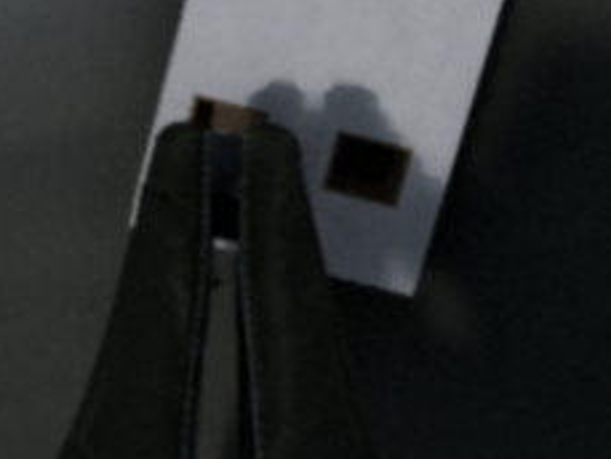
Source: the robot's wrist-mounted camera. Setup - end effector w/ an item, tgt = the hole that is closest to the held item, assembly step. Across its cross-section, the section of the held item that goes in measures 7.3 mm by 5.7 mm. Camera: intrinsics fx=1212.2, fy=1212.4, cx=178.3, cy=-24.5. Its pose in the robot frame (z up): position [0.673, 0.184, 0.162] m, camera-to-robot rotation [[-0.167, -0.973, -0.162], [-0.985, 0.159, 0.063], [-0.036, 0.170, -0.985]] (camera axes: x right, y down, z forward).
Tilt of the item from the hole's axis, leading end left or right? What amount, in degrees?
1 degree right
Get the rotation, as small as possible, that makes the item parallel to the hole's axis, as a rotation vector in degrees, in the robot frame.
[3, 15, 0]
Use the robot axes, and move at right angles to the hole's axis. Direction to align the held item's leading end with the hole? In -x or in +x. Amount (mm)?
3.2 mm -x
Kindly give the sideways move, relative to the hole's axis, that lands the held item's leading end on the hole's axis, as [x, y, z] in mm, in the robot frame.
[-3.2, 0.6, 0.0]
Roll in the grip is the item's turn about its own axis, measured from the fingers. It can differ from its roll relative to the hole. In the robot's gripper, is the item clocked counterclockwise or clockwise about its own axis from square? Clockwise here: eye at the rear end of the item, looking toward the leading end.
Clockwise
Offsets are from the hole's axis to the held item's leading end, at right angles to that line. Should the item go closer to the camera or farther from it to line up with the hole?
Farther
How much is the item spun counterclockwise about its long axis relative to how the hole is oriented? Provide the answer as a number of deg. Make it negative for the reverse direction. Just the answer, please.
1
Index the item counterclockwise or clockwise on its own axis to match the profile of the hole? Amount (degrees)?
1 degree clockwise
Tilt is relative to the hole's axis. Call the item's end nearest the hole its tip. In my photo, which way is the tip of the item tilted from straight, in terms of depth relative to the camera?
Toward the camera
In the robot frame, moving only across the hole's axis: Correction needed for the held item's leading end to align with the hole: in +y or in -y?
+y
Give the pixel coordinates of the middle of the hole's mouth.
(224, 133)
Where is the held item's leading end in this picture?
(225, 152)
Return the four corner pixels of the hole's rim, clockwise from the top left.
(198, 98), (264, 115), (250, 167), (184, 150)
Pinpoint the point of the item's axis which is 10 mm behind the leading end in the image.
(224, 204)
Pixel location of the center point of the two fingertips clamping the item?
(226, 146)
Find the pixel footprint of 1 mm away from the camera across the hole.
7.6
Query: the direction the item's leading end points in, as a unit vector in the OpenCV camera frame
[0.04, -0.42, 0.91]
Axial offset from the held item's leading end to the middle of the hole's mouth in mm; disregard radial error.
17.9 mm
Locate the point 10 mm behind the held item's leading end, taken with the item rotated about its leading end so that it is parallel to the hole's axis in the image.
(225, 182)
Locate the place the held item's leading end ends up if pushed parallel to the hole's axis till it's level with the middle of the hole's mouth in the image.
(225, 108)
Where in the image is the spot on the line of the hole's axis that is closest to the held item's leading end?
(224, 180)
